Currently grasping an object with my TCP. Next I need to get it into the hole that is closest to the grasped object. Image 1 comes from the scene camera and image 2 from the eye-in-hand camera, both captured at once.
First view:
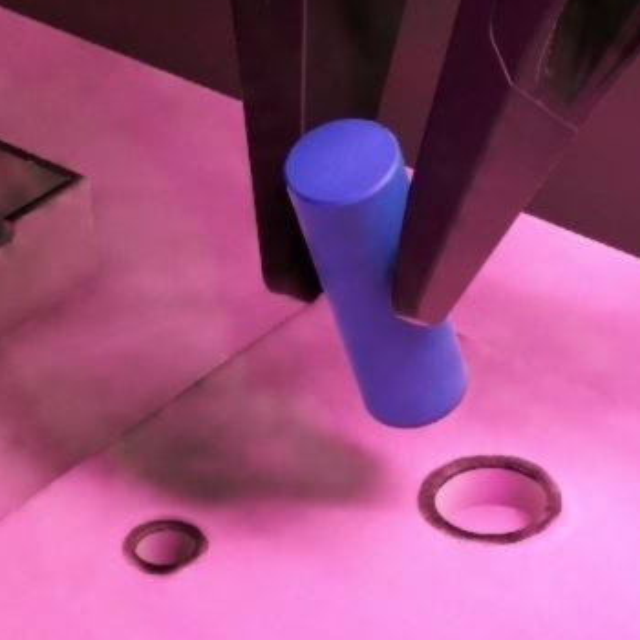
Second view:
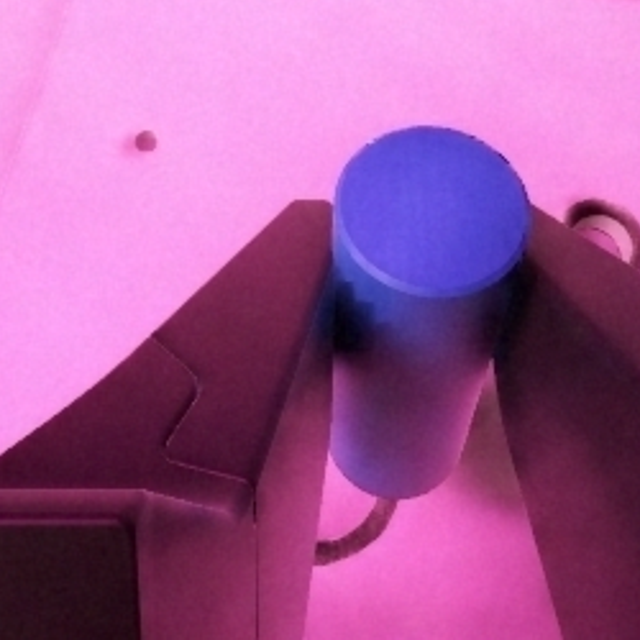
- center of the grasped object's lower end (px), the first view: (415, 387)
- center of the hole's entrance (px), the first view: (490, 498)
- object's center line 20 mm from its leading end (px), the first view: (386, 300)
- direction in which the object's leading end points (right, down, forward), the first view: [0.17, 0.65, 0.74]
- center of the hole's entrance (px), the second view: (317, 471)
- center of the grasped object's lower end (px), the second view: (394, 428)
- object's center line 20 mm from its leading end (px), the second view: (406, 356)
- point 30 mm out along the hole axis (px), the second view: (297, 470)
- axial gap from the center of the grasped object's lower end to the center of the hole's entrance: 20.8 mm
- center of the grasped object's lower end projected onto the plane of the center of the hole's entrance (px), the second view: (394, 435)
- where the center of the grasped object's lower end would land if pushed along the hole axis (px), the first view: (417, 498)

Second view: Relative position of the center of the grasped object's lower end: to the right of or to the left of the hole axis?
right

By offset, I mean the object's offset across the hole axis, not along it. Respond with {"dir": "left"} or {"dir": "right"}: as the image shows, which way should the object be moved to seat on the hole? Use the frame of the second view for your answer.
{"dir": "left"}

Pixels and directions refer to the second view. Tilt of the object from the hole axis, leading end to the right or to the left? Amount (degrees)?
left, 4.2°

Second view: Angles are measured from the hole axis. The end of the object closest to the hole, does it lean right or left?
It leans left.

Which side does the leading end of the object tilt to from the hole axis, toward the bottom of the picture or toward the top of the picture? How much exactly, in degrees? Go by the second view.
down, 18.1°

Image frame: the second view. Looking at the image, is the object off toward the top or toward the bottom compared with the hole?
It's off toward the top of the image.
